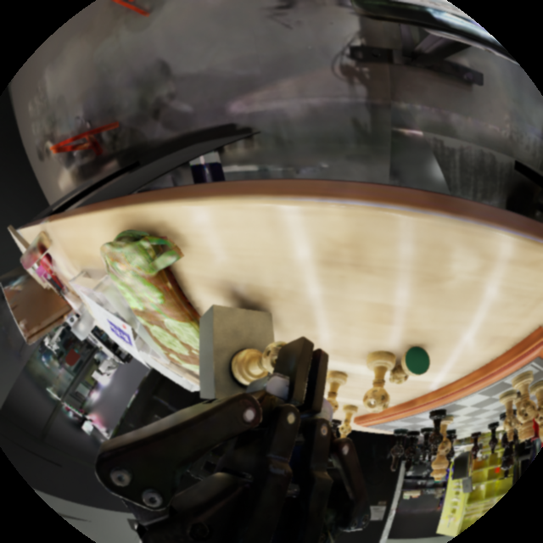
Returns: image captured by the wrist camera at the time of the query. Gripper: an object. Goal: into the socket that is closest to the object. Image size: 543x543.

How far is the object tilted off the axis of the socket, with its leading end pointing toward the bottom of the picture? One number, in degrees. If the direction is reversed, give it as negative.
0.5
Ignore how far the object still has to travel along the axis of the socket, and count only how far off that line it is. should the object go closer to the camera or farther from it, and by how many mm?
farther from the camera, 1.7 mm
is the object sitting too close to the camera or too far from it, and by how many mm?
too close to the camera, 1.7 mm
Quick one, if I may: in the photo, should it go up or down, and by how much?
Down, 1.8 mm
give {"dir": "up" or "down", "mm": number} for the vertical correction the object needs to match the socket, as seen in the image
{"dir": "down", "mm": 1.8}
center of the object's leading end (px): (248, 367)
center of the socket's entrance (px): (249, 369)
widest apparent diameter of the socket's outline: 40 px
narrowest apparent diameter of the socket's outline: 36 px
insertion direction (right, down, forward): [-0.54, 0.46, 0.70]
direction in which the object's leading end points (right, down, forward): [-0.56, 0.47, 0.68]
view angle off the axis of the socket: 28.1 degrees
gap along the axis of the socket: 2.5 mm
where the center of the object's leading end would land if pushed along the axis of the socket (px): (246, 367)
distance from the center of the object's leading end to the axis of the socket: 2.4 mm
